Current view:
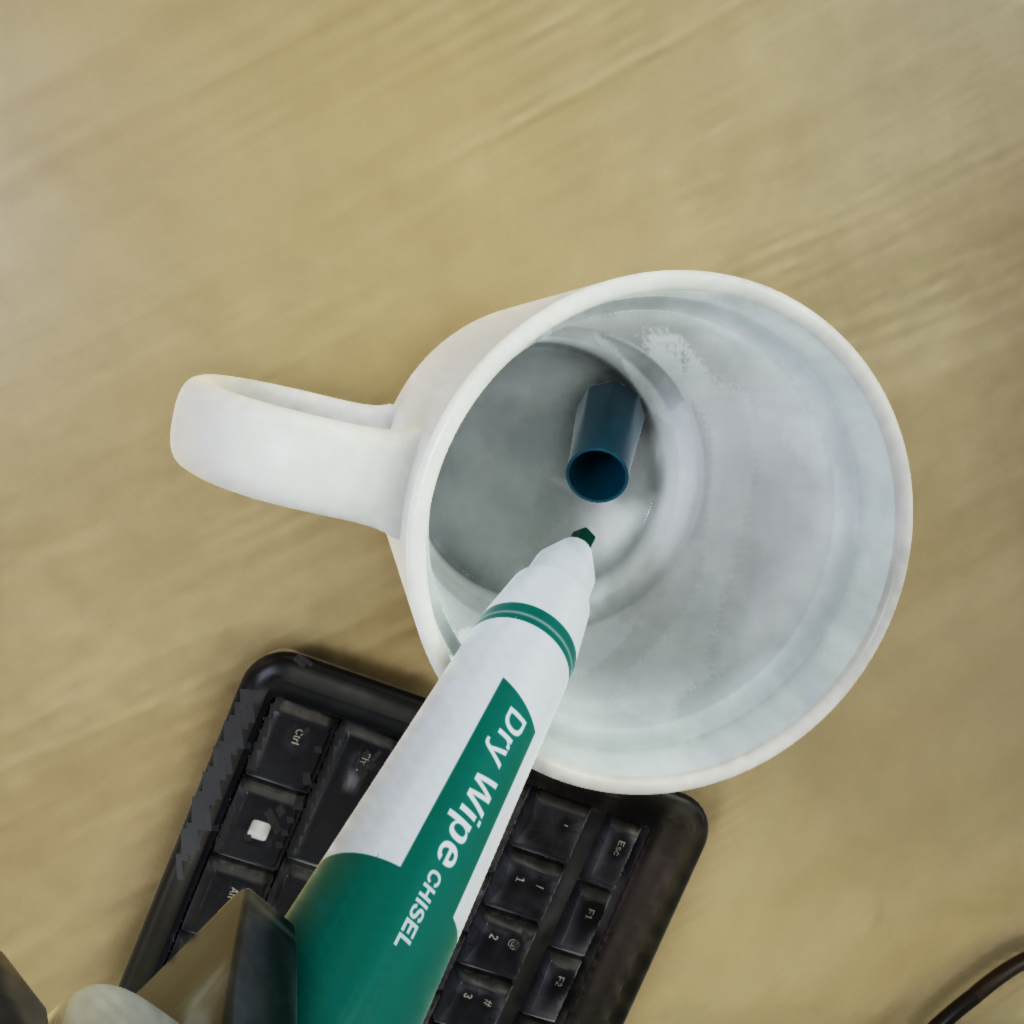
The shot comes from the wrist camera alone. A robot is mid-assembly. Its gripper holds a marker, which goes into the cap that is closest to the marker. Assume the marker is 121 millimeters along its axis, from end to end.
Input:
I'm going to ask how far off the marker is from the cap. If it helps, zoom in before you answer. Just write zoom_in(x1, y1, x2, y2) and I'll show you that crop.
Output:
zoom_in(450, 360, 740, 650)
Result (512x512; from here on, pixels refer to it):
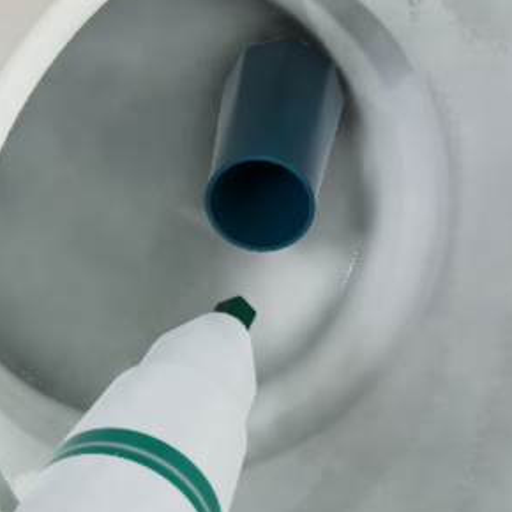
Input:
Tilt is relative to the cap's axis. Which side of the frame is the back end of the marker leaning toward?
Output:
Left
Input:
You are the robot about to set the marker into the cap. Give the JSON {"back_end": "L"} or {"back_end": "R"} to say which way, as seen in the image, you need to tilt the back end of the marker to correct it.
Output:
{"back_end": "R"}
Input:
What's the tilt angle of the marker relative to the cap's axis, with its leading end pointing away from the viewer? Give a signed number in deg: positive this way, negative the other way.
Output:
0
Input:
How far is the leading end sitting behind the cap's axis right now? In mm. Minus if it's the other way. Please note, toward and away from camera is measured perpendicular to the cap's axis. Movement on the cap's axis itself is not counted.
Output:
-3.1
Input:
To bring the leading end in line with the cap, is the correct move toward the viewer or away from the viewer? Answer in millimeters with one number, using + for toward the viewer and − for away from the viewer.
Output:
-3.1
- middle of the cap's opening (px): (259,204)
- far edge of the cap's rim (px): (250,246)
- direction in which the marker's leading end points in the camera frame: [0.34, -0.48, 0.81]
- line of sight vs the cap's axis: 30°
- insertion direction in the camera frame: [0.19, -0.52, 0.83]
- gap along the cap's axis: 29.0 mm
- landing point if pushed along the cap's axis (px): (261,183)
